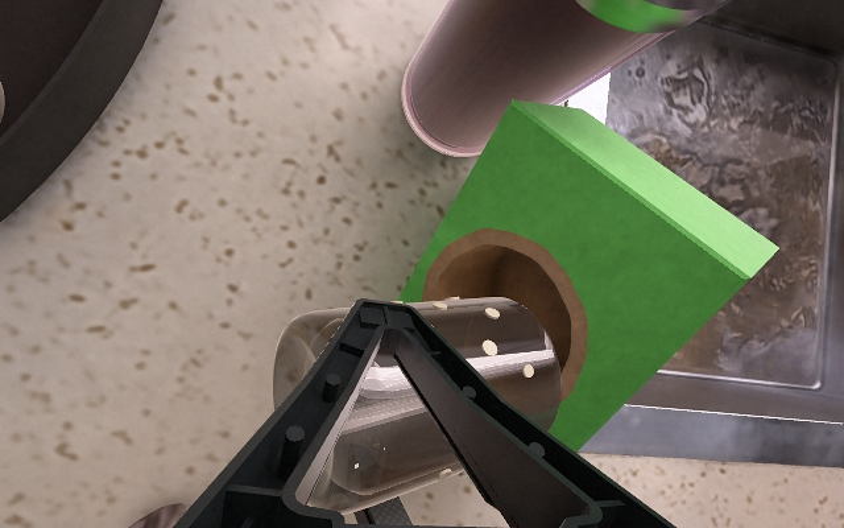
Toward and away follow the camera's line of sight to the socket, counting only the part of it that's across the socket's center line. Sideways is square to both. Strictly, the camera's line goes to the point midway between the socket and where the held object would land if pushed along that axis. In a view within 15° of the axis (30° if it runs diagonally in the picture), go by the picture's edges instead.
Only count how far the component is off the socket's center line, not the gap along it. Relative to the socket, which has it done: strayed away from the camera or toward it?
toward

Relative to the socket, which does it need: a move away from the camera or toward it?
away

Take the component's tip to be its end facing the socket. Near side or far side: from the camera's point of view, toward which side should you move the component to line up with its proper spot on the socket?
Far side

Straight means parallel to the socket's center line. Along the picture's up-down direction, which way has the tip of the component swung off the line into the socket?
Downward

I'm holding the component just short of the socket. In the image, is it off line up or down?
down

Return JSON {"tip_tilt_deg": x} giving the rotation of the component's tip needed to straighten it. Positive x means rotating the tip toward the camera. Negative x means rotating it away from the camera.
{"tip_tilt_deg": -13}

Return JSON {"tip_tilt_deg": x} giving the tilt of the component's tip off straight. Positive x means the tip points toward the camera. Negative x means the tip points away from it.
{"tip_tilt_deg": 13}
